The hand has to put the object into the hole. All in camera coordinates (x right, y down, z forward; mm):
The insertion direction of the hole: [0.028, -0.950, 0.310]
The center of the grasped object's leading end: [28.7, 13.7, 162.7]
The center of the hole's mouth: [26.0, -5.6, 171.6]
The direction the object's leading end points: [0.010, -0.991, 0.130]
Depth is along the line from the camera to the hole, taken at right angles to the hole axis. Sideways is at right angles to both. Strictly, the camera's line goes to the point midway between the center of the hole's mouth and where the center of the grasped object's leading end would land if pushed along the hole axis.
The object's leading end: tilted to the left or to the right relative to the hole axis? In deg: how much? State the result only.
1 deg right
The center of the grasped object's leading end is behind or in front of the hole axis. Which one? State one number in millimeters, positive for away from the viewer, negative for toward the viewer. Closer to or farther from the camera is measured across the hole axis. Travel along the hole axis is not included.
-2
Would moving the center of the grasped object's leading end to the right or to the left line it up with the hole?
Left
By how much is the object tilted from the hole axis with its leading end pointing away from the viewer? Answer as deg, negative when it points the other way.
-11
